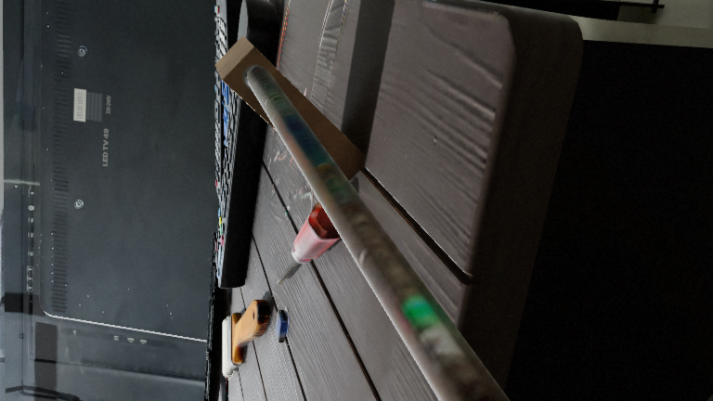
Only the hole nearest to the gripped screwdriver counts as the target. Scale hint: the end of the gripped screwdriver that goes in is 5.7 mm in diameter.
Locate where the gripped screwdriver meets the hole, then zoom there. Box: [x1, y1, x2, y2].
[170, 0, 300, 130]
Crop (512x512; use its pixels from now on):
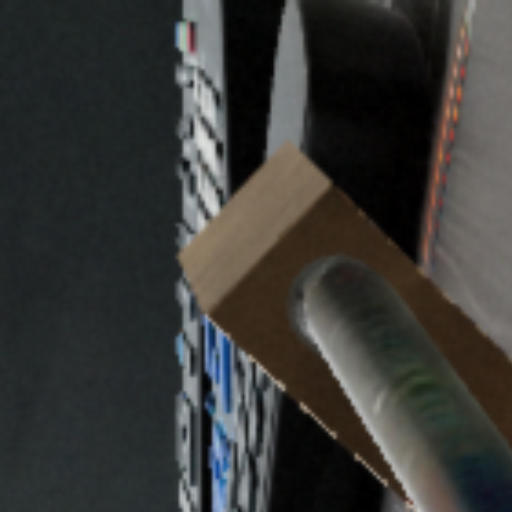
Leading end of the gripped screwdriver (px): [324, 269]
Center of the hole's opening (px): [338, 306]
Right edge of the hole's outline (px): [382, 305]
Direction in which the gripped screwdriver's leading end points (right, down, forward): [-0.30, -0.42, 0.86]
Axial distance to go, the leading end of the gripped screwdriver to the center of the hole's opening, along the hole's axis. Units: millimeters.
Can't tell exactly when looking along the axis: about 31 to 53 mm. A look from the side would help.
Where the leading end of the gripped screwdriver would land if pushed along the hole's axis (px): [271, 201]
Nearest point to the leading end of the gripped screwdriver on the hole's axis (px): [401, 392]
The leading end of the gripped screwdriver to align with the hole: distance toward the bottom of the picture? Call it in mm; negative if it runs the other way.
8.1
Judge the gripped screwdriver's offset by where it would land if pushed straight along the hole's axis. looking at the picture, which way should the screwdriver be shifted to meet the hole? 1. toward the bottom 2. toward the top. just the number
1
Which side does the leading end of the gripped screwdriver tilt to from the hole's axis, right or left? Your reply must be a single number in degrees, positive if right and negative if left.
-3
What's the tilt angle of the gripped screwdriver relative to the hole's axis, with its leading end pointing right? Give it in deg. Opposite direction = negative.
-3
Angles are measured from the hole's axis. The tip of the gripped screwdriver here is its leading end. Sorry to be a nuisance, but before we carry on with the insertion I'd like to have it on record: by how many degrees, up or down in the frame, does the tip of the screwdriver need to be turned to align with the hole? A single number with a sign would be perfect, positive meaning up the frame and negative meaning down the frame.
-7°
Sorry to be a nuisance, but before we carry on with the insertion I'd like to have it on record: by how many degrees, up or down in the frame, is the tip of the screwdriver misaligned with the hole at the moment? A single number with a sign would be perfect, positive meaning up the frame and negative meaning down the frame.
+7°
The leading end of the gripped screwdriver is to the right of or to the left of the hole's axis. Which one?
Left
